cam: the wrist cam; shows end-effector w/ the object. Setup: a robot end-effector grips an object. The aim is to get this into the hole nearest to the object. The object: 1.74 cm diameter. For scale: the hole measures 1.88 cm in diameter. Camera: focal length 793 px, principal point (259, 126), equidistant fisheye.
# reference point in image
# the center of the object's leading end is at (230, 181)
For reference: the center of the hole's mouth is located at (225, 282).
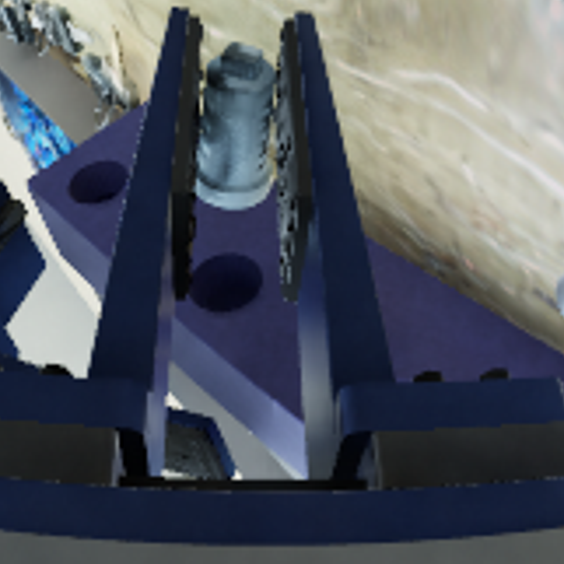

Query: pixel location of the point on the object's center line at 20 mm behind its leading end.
(237, 108)
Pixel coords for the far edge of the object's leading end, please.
(223, 155)
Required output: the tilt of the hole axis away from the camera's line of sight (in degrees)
41°
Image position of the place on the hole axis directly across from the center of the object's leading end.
(196, 185)
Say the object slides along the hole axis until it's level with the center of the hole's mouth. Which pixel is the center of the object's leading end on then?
(255, 278)
